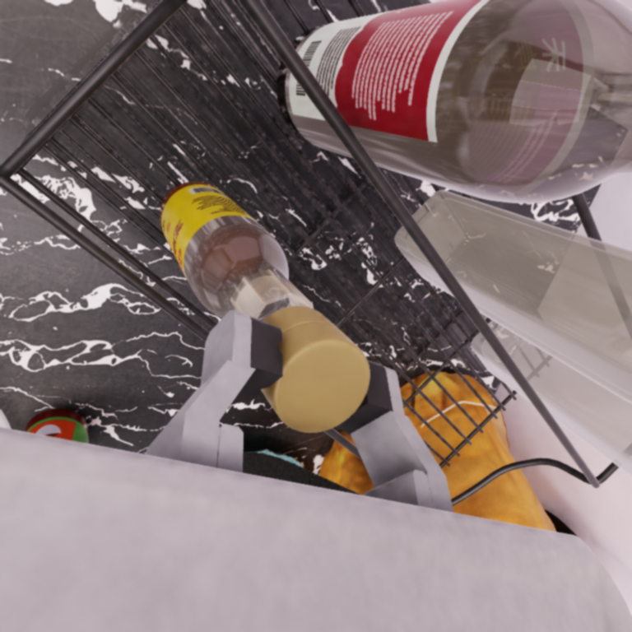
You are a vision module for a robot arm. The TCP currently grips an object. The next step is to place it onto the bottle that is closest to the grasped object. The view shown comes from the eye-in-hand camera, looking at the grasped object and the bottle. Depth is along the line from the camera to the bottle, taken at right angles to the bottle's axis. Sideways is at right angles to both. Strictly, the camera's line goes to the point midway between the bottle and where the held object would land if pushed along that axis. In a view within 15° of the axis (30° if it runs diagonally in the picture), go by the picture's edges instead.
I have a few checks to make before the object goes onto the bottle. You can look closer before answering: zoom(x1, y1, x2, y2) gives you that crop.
zoom(220, 270, 380, 430)
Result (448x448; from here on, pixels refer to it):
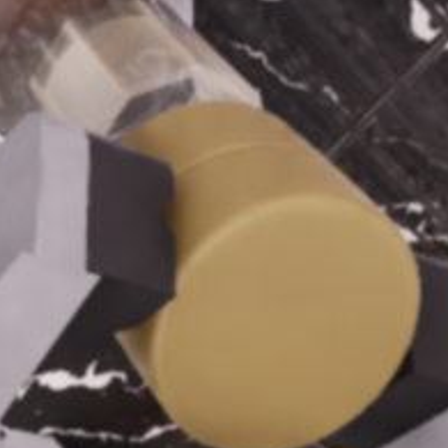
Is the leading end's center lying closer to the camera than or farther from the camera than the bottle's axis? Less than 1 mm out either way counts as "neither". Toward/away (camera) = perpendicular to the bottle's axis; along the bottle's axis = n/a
Farther
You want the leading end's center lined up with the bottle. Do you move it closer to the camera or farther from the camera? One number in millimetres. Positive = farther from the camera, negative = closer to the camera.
-3.6
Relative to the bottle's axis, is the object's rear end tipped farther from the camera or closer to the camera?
Closer
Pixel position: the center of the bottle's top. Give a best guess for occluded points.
x=178, y=160
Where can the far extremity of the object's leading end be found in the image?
x=264, y=302
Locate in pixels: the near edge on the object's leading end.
x=128, y=129
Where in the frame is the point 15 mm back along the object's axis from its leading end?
x=249, y=280
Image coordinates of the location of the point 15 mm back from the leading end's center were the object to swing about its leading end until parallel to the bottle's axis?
x=250, y=286
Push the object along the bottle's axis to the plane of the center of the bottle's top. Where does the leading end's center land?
x=178, y=192
